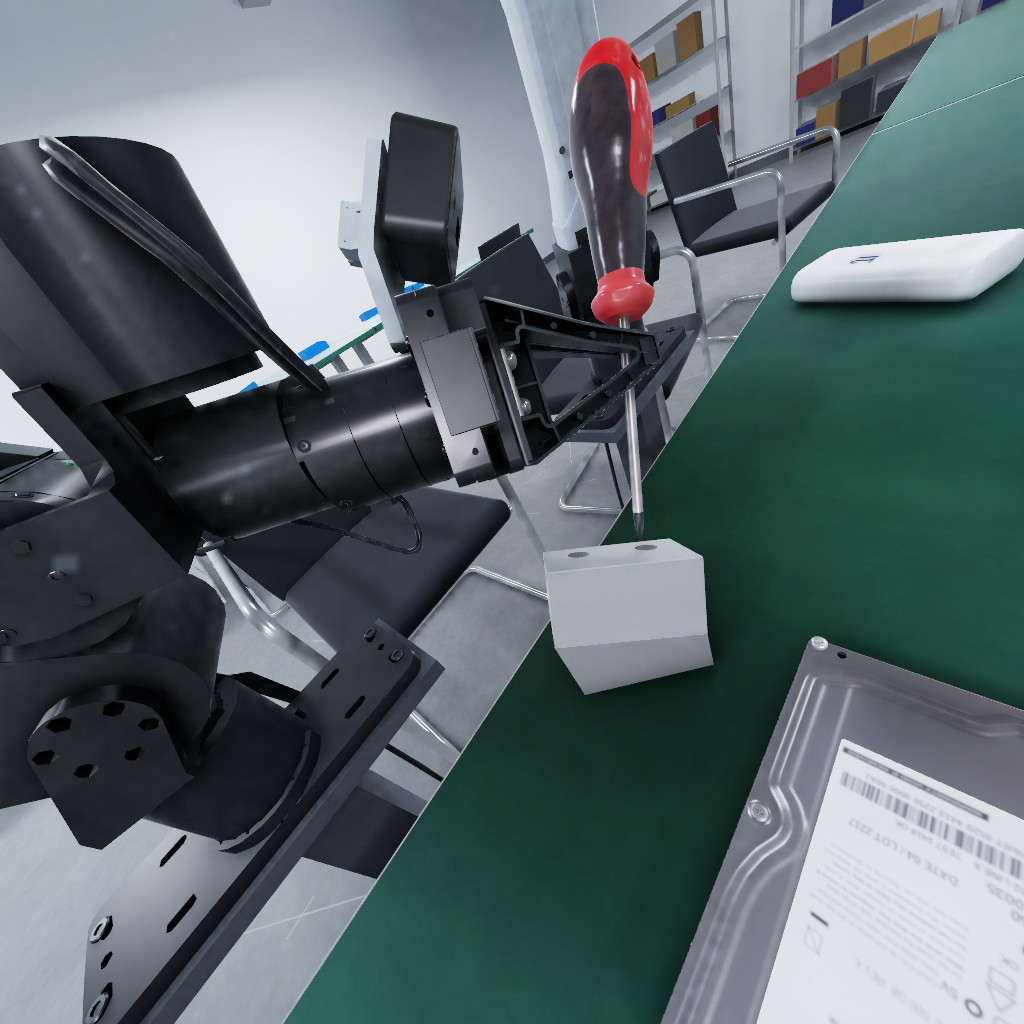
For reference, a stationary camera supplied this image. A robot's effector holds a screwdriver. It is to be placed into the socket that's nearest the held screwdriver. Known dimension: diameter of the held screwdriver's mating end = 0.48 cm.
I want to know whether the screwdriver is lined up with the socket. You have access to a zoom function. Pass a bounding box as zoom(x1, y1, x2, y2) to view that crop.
zoom(600, 480, 700, 580)
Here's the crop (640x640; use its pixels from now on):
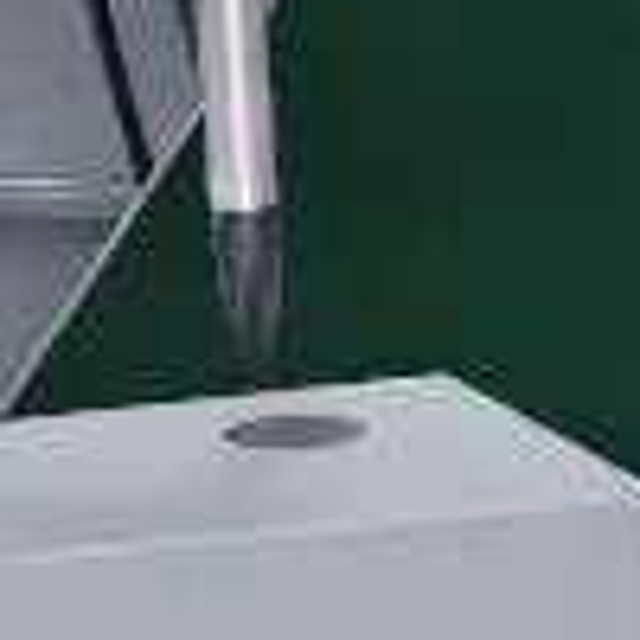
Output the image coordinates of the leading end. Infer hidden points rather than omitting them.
(257, 386)
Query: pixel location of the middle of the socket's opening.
(294, 431)
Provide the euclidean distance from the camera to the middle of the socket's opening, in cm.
20.2 cm
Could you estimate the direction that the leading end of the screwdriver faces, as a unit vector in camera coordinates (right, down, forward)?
[0.10, 0.99, 0.12]
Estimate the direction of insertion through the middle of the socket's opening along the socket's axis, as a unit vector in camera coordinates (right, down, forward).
[0.12, 0.98, 0.13]
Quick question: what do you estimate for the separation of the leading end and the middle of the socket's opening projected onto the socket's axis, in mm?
4.4 mm
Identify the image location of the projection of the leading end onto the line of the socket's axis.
(289, 376)
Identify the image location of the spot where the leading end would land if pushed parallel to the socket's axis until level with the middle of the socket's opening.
(262, 442)
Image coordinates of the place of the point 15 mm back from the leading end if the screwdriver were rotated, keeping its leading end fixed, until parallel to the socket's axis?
(242, 192)
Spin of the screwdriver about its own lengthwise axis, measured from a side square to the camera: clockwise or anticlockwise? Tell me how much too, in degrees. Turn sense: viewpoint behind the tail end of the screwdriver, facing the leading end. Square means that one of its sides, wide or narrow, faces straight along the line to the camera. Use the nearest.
Hard to tell from this view: somewhere between 1° clockwise and 45° anticlockwise. I'd look again from closer, or from another side.
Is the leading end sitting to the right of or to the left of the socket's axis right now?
left
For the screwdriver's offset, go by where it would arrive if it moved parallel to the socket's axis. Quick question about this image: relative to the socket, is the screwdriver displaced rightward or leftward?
It's displaced leftward.
